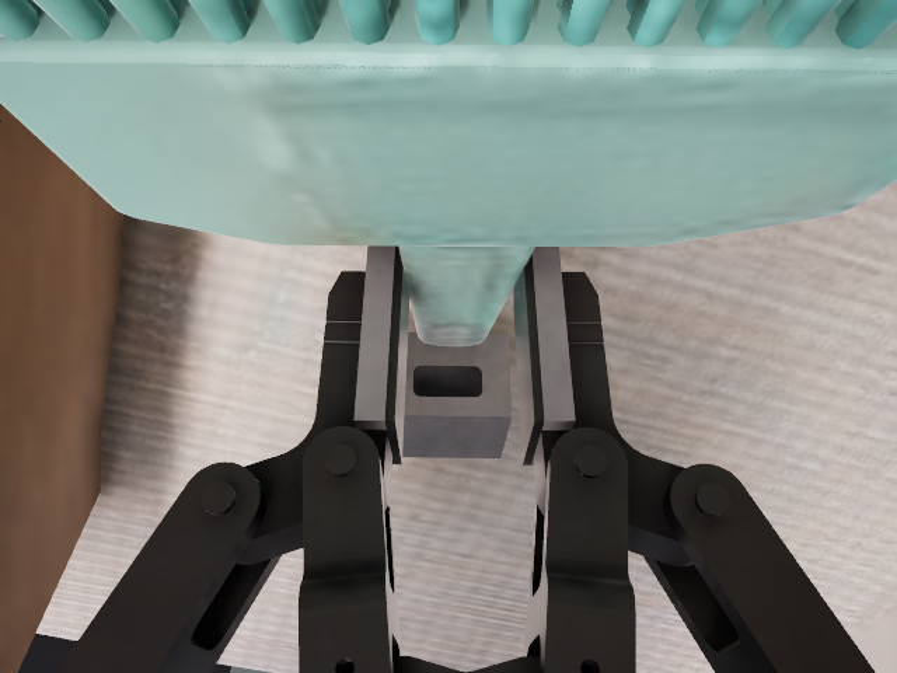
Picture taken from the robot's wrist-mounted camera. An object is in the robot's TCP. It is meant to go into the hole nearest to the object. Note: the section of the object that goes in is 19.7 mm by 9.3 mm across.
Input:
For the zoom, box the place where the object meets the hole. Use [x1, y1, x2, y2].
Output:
[270, 100, 620, 450]
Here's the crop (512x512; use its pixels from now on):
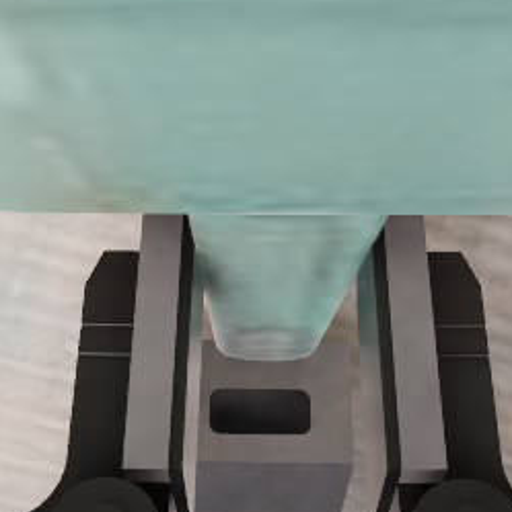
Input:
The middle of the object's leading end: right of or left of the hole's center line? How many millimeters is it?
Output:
0.0 mm
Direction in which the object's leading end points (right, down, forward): [-0.03, 0.22, 0.97]
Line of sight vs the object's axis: 14 deg
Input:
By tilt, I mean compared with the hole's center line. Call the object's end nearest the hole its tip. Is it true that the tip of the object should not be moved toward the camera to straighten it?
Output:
No
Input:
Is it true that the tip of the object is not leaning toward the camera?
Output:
Yes
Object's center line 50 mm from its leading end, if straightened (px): (280, 167)
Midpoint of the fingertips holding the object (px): (281, 287)
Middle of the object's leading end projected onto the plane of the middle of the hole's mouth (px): (260, 410)
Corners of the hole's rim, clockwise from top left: (210, 388), (310, 389), (311, 435), (209, 433)
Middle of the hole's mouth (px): (260, 411)
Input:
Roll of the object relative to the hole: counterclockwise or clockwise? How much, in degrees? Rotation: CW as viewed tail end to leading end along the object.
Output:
0 deg
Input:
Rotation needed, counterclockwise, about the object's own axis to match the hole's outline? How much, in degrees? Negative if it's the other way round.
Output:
0
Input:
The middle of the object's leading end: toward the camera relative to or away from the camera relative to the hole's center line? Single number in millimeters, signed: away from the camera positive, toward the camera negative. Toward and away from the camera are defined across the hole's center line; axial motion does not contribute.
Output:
0.1
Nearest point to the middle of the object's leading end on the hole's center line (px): (266, 338)
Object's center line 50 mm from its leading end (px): (278, 254)
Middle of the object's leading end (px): (266, 338)
